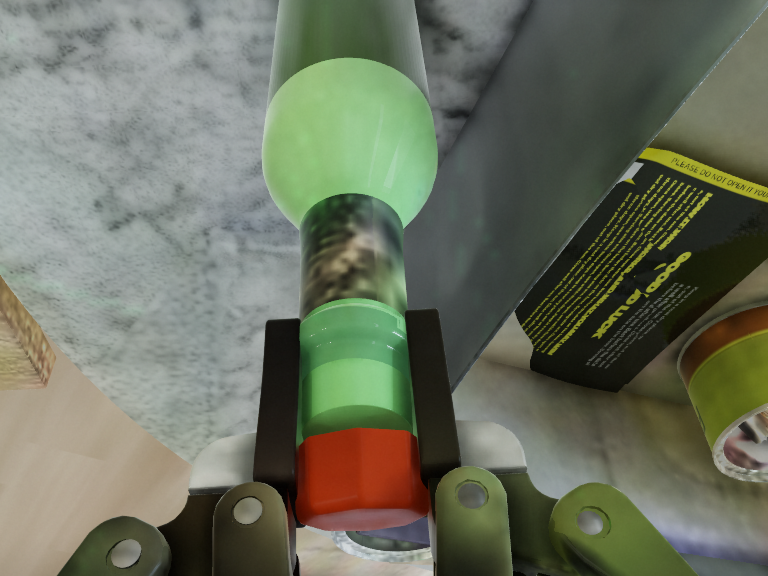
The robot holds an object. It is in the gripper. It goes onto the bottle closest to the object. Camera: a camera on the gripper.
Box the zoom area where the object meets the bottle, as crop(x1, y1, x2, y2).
crop(260, 320, 480, 540)
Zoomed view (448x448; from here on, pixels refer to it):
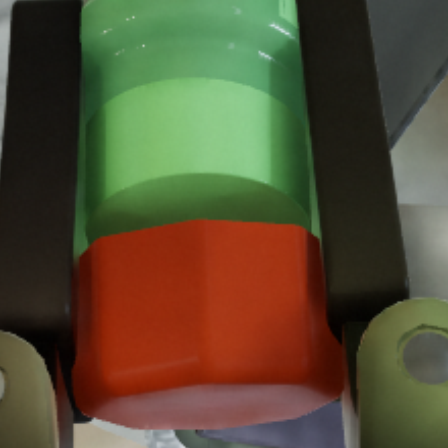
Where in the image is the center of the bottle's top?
(197, 238)
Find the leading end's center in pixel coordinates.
(203, 258)
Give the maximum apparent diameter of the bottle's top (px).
230 px
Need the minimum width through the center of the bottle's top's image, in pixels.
126 px
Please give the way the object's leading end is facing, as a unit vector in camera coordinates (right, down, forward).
[-0.07, -0.88, 0.47]
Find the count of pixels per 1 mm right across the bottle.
10.5
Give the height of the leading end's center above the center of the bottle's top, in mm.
3.7 mm
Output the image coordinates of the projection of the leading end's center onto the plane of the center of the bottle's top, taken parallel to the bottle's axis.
(202, 224)
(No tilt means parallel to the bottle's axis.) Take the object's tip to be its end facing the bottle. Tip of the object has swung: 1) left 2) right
1
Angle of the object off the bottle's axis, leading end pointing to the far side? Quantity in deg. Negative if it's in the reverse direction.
-16
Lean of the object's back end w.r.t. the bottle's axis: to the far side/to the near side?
Far side
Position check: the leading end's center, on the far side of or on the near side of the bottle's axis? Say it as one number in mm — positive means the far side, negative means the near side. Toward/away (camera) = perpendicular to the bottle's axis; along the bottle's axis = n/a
-2.4
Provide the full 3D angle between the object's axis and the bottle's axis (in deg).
16°
